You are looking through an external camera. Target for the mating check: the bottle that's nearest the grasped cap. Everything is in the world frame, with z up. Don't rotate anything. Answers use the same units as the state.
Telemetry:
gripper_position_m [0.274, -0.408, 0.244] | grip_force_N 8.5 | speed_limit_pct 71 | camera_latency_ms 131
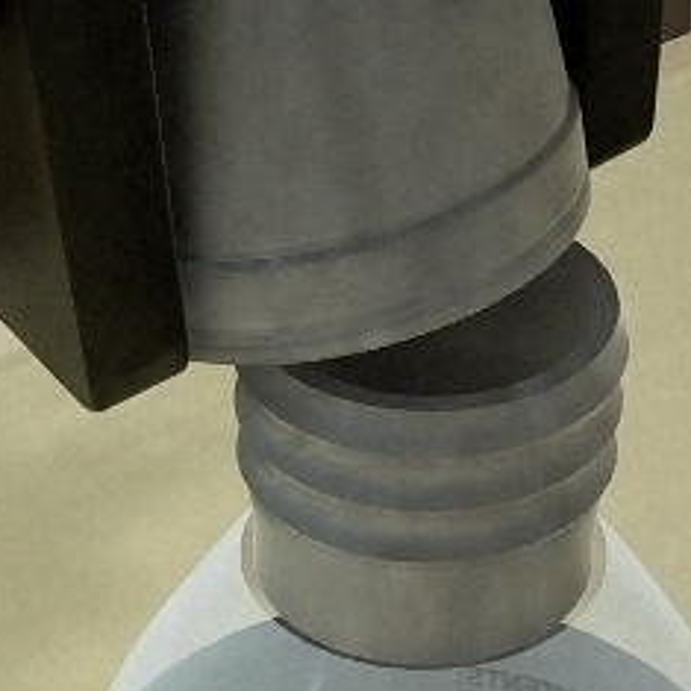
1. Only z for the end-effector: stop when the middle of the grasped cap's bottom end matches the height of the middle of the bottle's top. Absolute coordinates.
[0.274, -0.408, 0.240]
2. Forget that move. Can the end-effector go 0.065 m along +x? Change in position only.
[0.065, 0.000, 0.000]
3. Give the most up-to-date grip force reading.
8.5 N
